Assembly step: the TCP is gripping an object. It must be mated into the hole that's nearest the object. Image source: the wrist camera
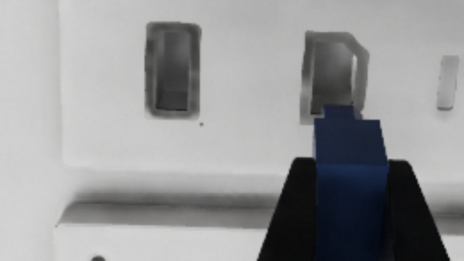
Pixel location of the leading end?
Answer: x=340, y=143

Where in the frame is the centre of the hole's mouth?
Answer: x=334, y=79

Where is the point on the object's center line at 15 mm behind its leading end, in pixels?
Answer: x=344, y=183

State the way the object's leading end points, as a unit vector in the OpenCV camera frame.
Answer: [-0.08, -0.28, 0.96]

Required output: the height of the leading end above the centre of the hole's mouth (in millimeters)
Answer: 27.4 mm

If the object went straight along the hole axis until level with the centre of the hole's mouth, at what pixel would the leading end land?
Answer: x=335, y=86

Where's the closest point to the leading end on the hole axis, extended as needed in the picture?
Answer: x=339, y=135

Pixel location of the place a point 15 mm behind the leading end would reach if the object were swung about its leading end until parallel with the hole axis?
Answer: x=343, y=183

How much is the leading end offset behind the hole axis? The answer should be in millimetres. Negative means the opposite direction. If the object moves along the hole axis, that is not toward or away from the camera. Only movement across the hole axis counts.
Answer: 1.6

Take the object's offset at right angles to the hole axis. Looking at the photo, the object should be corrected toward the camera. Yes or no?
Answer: Yes
